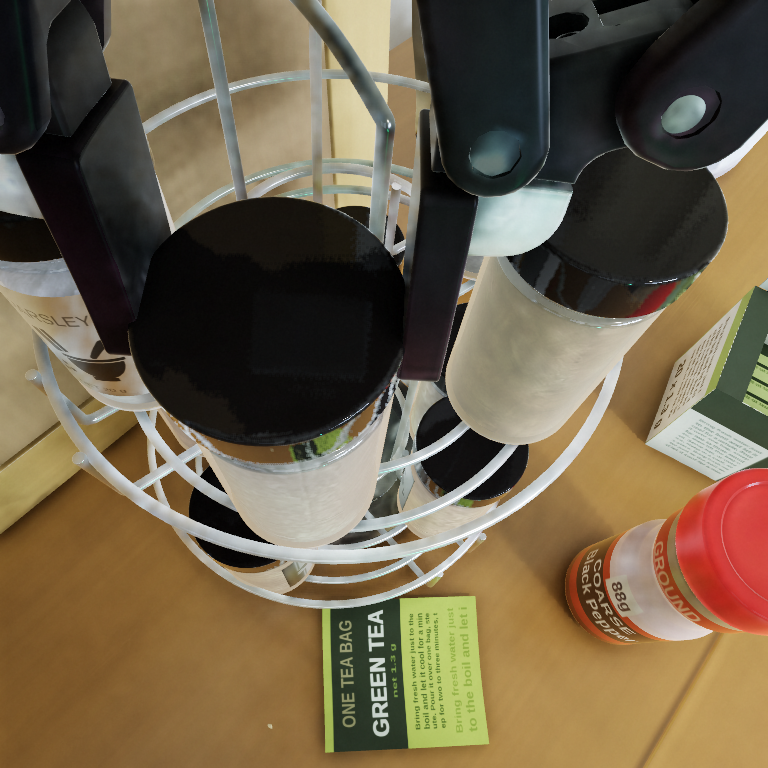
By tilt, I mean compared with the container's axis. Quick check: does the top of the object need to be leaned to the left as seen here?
No.
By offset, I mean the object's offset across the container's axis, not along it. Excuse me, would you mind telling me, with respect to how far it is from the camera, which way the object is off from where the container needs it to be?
Too near the camera
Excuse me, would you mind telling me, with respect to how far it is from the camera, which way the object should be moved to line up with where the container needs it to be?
Farther from the camera
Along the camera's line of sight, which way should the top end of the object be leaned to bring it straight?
Away from the camera
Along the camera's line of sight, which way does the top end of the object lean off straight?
Toward the camera
